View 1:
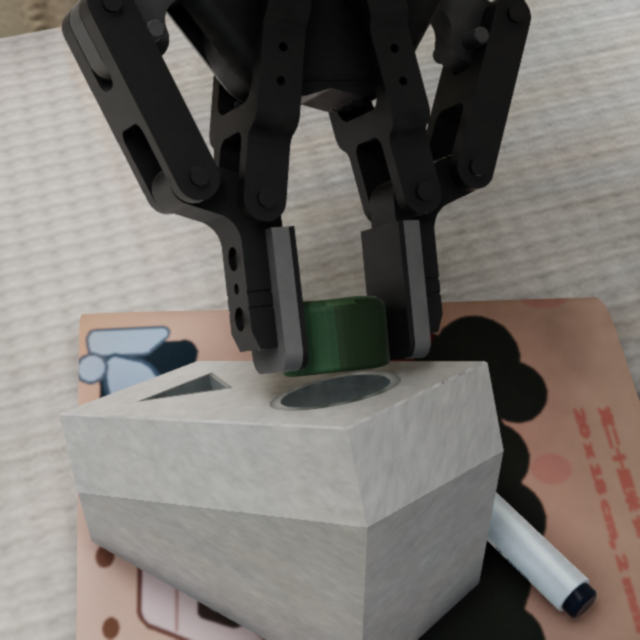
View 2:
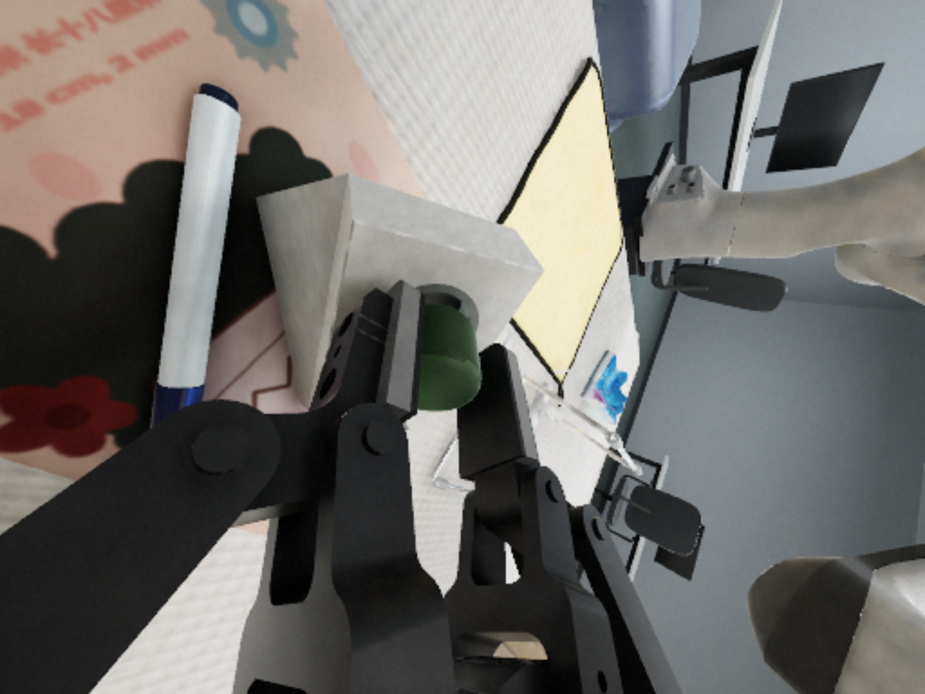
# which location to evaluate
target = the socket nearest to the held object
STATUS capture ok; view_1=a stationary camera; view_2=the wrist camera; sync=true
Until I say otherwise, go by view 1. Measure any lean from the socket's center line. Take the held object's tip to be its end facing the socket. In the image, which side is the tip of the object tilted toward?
Left
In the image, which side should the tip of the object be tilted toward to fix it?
Right
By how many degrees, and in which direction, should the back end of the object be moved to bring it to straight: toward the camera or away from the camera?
11°, toward the camera
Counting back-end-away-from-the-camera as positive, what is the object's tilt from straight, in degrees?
11 degrees
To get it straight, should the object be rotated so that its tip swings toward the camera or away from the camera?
Away from the camera
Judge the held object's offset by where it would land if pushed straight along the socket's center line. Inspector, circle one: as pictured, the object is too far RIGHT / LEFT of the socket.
Right
